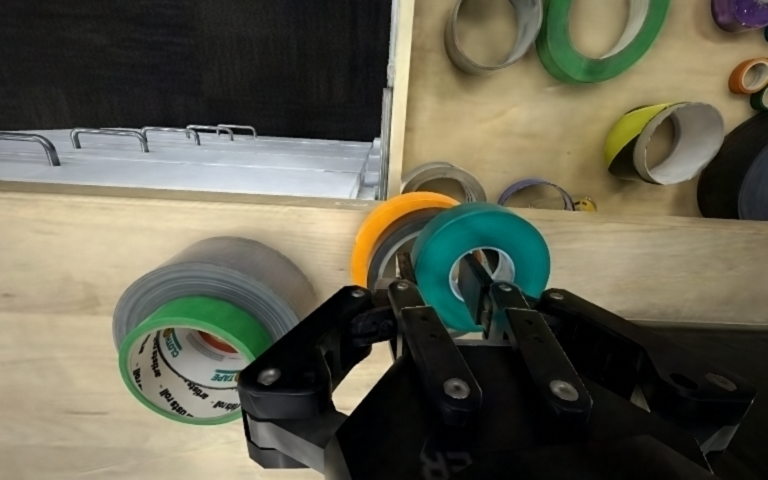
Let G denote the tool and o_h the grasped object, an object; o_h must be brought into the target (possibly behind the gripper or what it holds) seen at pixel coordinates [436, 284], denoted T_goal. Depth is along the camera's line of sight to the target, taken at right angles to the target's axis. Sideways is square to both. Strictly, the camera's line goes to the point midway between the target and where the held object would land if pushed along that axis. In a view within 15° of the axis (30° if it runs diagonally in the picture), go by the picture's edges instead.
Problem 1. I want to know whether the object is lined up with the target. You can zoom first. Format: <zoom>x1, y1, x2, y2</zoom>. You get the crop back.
<zoom>320, 40, 650, 370</zoom>
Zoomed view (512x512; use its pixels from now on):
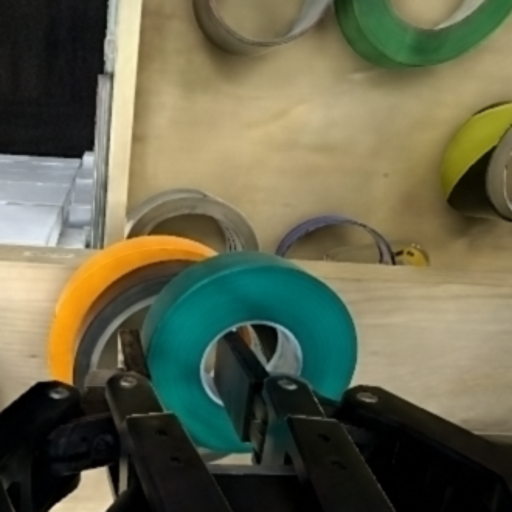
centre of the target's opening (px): (180, 379)
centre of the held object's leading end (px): (235, 343)
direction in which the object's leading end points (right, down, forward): [-0.01, -0.36, 0.93]
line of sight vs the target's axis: 31°
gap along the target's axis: 15.9 mm
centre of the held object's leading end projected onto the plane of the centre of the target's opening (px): (224, 326)

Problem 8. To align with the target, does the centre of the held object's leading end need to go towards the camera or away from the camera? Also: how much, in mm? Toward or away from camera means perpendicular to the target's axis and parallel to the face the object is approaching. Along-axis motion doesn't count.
away, 14.8 mm

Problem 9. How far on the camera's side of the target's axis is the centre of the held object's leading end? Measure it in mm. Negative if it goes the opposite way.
+14.8

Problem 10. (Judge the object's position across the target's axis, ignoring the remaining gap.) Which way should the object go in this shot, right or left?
It should go left.

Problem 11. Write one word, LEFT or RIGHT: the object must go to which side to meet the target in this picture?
LEFT
